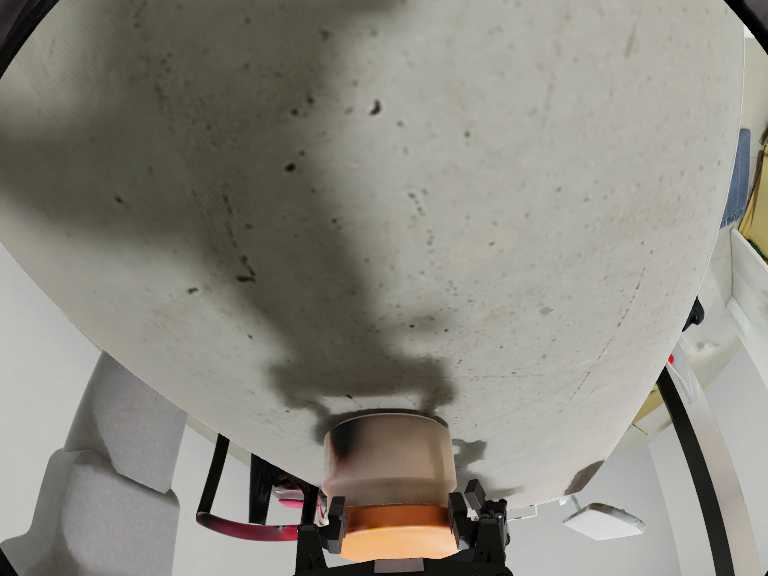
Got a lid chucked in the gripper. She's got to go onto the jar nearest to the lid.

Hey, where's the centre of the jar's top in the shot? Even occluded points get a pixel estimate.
(390, 514)
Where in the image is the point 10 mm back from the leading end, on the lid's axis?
(400, 544)
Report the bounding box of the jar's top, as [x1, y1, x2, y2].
[326, 503, 453, 522]
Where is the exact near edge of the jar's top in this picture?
(388, 503)
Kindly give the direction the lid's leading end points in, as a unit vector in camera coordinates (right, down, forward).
[-0.02, -0.52, 0.85]
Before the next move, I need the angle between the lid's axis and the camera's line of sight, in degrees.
71 deg
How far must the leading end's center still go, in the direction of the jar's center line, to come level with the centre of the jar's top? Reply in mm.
12 mm
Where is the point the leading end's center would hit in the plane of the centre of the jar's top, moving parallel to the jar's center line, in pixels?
(398, 513)
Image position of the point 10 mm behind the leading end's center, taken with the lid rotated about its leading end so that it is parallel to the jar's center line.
(400, 545)
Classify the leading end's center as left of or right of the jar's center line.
right
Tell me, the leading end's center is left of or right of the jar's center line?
right
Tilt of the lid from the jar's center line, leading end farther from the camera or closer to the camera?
farther
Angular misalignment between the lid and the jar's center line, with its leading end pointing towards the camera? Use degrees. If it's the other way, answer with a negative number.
-13
